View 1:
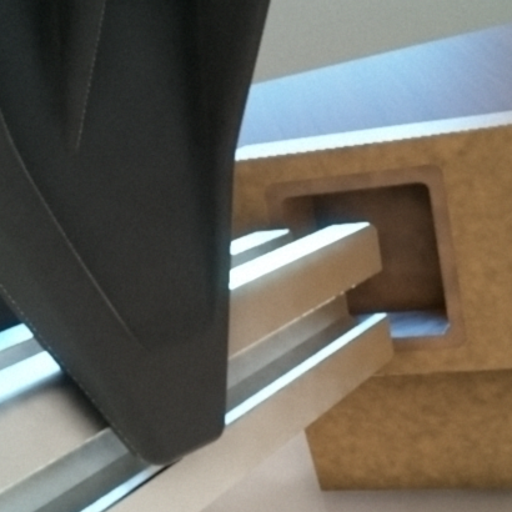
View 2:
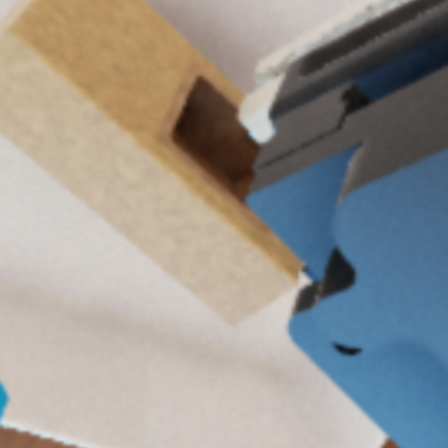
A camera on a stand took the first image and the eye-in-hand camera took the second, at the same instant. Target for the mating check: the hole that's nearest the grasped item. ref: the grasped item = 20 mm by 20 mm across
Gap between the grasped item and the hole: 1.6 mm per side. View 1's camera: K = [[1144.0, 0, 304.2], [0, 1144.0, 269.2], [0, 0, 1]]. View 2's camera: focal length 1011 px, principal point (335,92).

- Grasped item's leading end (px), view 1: (321,296)
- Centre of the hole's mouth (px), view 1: (364,265)
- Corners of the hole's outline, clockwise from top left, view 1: (280,197), (428,180), (450,333), (305,343)
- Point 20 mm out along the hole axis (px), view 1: (324,301)
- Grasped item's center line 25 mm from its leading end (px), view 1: (241,341)
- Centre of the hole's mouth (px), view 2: (229,144)
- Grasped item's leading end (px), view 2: (282,125)
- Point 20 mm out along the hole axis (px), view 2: (304,87)
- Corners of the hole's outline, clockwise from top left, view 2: (198,72), (281,149), (261,221), (168,138)
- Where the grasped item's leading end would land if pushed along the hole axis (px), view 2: (245,152)
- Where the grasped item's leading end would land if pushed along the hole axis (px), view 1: (341,278)
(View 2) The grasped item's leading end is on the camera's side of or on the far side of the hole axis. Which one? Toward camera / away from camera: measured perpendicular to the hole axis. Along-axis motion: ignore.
Far side
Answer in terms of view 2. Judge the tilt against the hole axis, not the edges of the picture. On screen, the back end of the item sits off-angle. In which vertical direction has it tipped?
Down
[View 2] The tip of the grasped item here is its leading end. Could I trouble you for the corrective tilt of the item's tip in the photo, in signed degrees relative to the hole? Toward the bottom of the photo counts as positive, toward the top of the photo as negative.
+6°
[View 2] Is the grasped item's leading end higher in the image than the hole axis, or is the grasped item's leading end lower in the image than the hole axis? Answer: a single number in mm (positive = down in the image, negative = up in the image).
3.1
